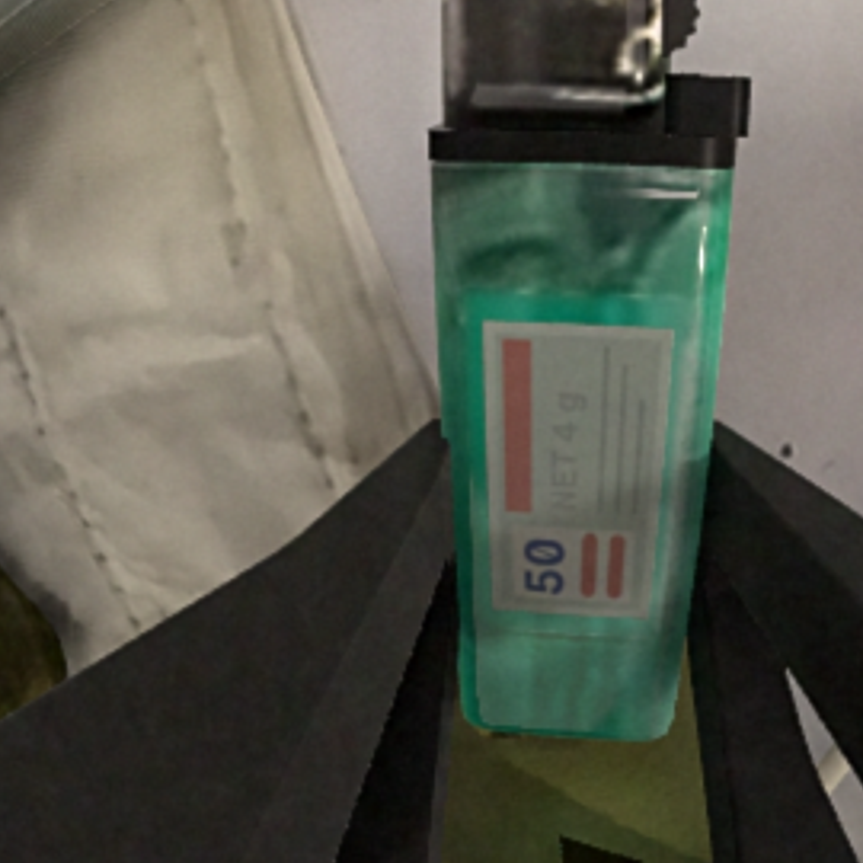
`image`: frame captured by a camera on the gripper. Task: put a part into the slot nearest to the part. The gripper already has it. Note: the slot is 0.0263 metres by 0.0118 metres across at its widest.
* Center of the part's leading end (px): (567, 707)
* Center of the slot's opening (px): (573, 702)
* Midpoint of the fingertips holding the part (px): (573, 467)
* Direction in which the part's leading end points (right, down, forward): [0.00, 0.91, 0.41]
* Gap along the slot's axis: 5 mm
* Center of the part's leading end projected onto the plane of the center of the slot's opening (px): (569, 736)
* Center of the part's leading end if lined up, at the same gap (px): (571, 674)
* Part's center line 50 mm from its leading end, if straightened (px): (536, 294)

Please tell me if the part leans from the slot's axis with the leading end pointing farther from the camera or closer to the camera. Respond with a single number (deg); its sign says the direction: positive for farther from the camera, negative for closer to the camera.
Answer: 6

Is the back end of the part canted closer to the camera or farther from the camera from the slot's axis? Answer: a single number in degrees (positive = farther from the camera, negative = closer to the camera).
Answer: -6

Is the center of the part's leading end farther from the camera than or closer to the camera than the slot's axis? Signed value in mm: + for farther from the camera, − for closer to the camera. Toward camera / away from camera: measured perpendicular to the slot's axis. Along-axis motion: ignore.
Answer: -7

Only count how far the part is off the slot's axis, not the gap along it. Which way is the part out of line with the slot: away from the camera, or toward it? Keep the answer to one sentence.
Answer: It is out of line toward the camera.

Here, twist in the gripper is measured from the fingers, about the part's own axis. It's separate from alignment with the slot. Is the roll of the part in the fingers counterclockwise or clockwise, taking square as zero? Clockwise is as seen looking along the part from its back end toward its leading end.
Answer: Clockwise

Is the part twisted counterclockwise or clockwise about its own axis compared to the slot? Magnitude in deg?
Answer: Clockwise, 8°

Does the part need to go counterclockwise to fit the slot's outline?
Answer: Yes

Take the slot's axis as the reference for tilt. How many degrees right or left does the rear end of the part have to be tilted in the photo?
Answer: 4° left.
